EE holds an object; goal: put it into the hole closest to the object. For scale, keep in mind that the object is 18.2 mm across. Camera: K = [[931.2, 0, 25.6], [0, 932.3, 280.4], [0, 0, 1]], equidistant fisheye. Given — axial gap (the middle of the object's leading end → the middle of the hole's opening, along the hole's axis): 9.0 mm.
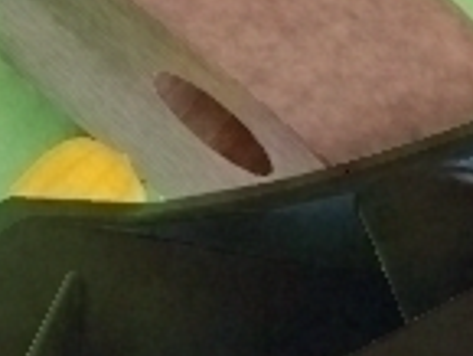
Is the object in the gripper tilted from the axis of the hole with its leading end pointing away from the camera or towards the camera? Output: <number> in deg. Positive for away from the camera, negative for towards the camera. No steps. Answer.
-4.0
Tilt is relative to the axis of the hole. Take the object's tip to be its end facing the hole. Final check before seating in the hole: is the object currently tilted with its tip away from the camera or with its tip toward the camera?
It is tilted with its tip 4.0° toward the camera.
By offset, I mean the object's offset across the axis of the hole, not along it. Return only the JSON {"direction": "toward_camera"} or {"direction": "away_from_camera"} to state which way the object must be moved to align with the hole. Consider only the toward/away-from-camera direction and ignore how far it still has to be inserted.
{"direction": "toward_camera"}
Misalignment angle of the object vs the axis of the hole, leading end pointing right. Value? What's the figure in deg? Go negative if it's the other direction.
3.0
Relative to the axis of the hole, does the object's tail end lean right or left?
Left
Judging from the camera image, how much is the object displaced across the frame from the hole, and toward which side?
7 mm toward the left
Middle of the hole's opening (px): x=212, y=125
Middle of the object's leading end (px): x=125, y=153
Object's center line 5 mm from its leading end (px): x=103, y=177
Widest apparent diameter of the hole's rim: 154 px
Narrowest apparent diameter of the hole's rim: 41 px
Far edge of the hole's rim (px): x=198, y=138
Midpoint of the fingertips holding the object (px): x=23, y=251
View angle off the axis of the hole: 74.6°
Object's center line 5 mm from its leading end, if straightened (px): x=104, y=178
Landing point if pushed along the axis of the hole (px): x=163, y=110
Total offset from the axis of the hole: 13 mm
